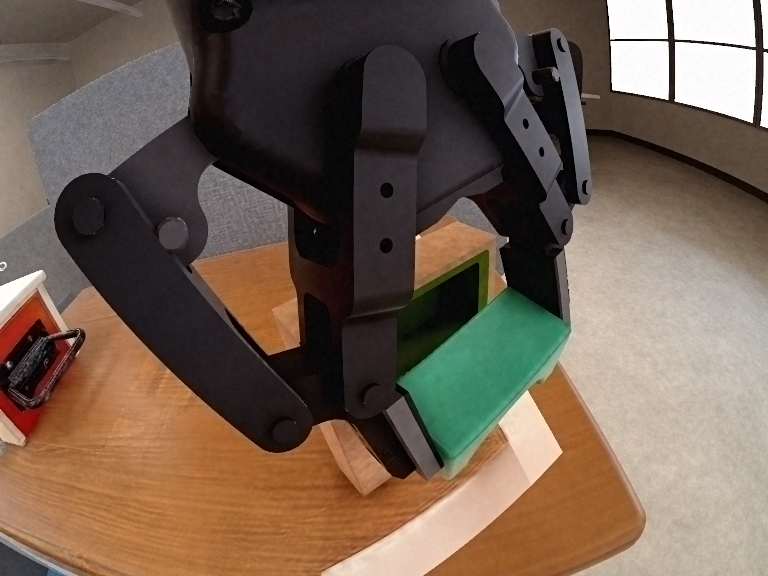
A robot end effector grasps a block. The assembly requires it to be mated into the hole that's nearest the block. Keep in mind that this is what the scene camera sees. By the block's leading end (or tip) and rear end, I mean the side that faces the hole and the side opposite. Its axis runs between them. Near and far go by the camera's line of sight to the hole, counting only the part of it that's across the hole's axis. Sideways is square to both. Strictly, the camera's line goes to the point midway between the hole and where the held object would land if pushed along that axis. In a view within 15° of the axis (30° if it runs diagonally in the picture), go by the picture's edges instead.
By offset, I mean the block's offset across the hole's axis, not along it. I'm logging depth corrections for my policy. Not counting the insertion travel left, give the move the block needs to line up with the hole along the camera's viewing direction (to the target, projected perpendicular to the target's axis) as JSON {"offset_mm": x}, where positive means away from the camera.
{"offset_mm": -2.1}
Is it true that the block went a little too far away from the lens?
Yes
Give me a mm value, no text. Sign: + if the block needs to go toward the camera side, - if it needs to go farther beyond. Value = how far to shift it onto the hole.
2.1
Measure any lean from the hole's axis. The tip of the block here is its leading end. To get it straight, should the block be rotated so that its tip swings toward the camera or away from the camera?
Away from the camera
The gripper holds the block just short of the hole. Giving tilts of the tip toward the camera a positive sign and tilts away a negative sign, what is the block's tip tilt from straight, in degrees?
+9°
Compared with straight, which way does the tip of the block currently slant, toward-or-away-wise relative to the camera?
Toward the camera
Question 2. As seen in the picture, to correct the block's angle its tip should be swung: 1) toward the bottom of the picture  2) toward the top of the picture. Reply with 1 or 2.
1
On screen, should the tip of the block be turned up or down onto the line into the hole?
down
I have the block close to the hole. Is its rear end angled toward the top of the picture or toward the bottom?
Bottom
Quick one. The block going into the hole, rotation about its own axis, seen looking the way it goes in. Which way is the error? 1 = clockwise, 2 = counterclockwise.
2
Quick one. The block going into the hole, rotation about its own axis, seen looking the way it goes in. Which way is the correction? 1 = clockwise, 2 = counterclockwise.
1
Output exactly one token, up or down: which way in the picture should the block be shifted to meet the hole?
up
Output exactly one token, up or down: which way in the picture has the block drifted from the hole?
down
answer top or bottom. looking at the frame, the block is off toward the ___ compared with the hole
bottom
